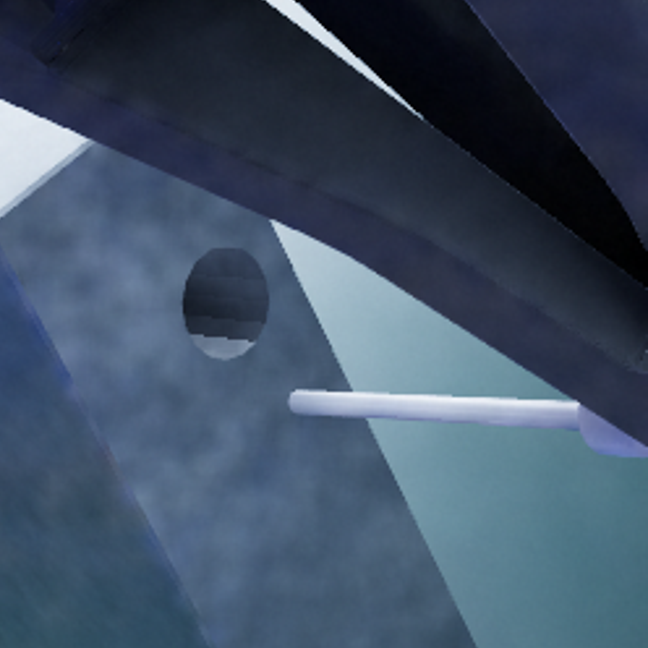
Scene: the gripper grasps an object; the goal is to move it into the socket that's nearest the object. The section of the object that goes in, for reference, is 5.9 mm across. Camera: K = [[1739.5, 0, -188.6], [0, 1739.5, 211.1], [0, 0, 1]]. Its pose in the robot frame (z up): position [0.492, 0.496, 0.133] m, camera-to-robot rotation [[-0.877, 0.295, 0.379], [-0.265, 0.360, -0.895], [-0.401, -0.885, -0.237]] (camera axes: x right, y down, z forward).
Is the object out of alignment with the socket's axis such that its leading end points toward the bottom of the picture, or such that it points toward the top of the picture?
down

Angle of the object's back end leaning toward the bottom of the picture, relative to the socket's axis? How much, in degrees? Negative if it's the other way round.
-4

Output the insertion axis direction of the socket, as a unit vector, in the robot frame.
[0.75, -0.66, 0.00]

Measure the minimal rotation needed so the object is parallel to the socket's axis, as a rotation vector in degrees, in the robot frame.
[-4, -4, 1]

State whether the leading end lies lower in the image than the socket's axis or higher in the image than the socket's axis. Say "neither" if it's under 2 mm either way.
lower

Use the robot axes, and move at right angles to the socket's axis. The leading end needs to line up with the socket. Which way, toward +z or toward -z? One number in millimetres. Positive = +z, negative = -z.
+9.0

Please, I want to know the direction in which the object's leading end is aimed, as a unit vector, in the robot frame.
[0.74, -0.67, -0.09]

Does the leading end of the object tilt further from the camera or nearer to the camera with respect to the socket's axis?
further

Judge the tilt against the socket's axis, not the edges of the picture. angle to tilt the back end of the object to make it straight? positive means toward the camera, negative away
-4°

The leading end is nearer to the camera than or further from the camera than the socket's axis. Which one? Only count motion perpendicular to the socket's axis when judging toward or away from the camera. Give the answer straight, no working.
further

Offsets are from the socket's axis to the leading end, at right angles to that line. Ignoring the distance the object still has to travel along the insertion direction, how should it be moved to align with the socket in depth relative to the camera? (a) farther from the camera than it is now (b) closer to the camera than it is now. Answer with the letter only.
b
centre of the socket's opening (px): (226, 302)
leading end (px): (294, 401)
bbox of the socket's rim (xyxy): [182, 245, 269, 359]
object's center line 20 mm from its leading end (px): (447, 410)
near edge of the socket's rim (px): (182, 296)
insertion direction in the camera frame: [-0.48, -0.02, 0.88]
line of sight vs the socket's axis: 42°
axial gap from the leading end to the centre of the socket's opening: 8.5 mm
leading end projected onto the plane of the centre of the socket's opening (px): (235, 392)
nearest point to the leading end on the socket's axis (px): (286, 307)
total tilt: 5°
